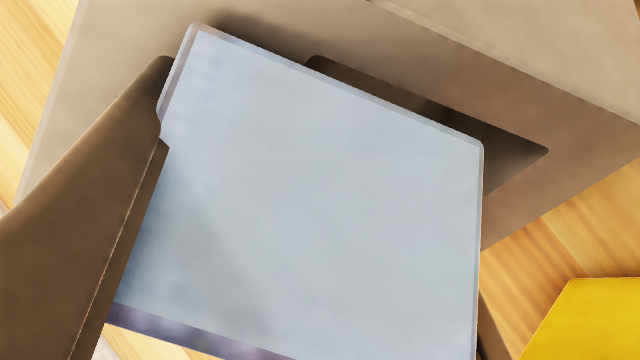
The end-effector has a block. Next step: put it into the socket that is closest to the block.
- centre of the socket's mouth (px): [367, 173]
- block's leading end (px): [295, 152]
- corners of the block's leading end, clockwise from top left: [194, 10], [488, 135], [363, 247], [140, 166]
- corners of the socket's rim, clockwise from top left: [313, 52], [552, 149], [402, 253], [203, 194]
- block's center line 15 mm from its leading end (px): [264, 277]
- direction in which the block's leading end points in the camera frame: [0.18, -0.82, 0.55]
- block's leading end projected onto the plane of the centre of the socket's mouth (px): [297, 129]
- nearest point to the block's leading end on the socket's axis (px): [367, 195]

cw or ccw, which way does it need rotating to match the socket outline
cw

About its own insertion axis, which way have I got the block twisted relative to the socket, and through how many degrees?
Counterclockwise, through 6 degrees.

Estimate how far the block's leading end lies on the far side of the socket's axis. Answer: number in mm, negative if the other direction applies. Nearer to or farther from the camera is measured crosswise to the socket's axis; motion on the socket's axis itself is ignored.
-8

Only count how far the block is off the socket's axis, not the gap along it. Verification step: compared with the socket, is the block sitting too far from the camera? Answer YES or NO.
NO

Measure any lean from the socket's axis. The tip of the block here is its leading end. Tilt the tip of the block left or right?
Left

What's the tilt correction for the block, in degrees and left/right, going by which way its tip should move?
8° left

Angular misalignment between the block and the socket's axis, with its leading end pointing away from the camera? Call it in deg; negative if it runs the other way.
1

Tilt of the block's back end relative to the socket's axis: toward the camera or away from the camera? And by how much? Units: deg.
toward, 1°

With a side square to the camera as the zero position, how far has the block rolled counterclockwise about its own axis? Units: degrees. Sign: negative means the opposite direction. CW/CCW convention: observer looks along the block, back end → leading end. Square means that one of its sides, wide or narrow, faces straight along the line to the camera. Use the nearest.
-12
